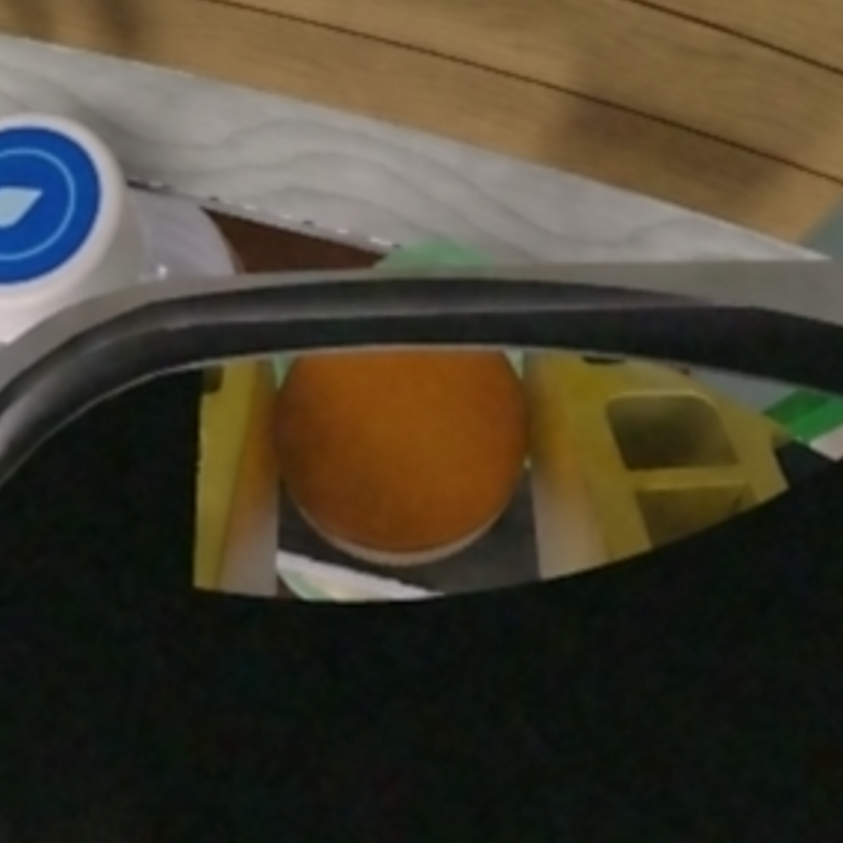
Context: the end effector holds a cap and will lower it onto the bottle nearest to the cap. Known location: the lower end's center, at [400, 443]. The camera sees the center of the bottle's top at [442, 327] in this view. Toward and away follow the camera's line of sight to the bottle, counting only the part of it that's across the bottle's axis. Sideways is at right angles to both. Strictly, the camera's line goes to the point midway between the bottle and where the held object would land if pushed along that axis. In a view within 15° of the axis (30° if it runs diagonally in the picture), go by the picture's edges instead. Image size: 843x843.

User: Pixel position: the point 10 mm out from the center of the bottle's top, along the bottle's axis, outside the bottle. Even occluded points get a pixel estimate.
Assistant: [454, 300]
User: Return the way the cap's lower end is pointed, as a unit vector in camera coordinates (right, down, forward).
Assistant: [0.00, 0.23, 0.97]
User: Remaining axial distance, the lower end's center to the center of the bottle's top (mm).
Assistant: 3.4 mm
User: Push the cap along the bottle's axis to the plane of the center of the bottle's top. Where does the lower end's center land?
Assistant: [397, 449]
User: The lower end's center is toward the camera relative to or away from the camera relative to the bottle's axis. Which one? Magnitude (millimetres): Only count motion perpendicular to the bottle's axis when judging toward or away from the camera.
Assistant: toward, 17.7 mm
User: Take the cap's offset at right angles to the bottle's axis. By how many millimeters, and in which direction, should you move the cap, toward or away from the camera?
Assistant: 17.7 mm away from the camera
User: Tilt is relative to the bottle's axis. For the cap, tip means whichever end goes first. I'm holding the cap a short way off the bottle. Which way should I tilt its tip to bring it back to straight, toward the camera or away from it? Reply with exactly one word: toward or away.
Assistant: toward
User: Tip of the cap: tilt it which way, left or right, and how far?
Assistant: 4° to the left
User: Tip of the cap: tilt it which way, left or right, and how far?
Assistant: 4° to the left
